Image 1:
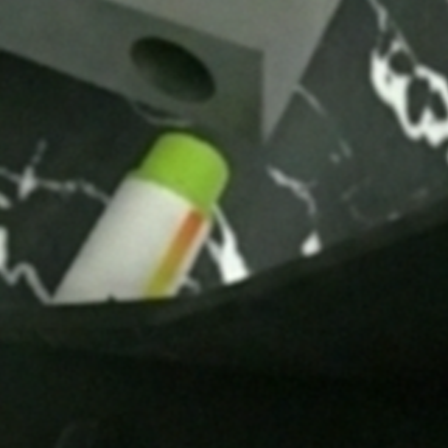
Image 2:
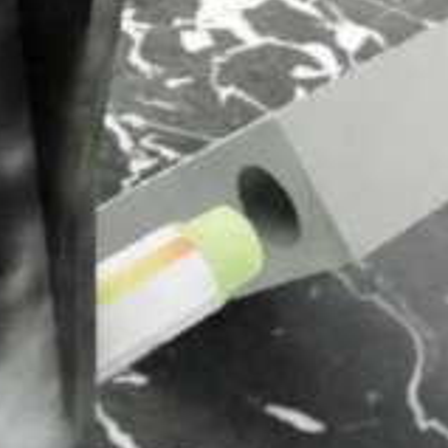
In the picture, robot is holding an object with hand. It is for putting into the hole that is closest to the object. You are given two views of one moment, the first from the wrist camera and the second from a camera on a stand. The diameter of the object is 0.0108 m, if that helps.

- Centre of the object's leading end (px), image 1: (194, 156)
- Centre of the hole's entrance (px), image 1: (172, 71)
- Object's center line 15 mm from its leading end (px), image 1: (132, 266)
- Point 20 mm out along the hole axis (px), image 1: (89, 202)
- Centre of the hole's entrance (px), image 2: (268, 207)
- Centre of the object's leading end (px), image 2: (239, 239)
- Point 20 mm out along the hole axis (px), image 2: (134, 288)
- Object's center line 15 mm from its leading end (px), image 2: (130, 304)
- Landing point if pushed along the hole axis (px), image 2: (301, 201)
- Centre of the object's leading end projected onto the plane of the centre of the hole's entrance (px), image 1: (229, 95)

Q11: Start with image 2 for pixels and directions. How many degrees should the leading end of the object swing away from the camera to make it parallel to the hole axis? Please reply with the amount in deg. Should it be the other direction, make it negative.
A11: 0
